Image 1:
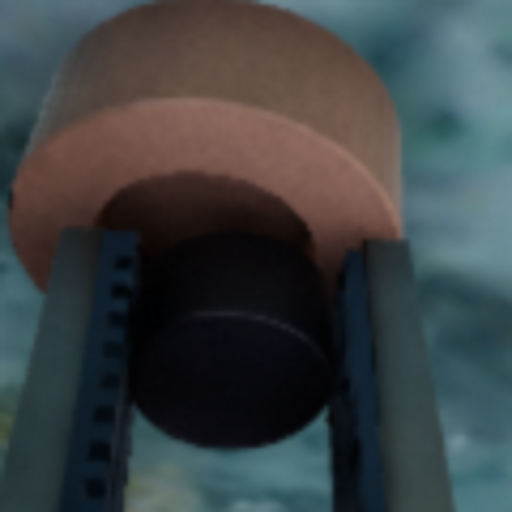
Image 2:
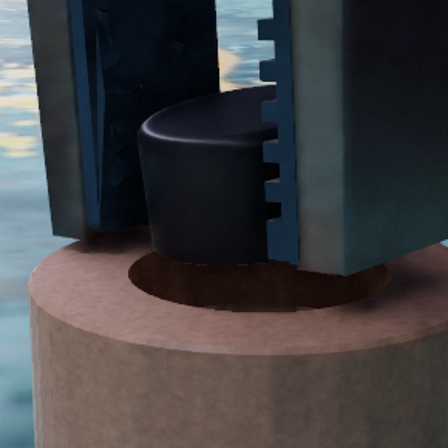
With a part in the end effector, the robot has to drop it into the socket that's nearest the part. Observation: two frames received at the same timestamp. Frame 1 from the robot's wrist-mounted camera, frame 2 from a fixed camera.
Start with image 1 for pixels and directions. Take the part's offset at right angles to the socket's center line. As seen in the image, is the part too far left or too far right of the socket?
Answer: Too far right
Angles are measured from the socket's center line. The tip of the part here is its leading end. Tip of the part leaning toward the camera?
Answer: No
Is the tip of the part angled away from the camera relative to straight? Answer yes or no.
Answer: yes
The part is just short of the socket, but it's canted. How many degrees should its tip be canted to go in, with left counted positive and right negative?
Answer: -4°
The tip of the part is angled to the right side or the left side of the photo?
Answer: It is angled to the left side.
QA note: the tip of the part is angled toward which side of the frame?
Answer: Left
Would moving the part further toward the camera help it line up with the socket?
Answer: Yes
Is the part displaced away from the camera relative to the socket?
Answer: Yes
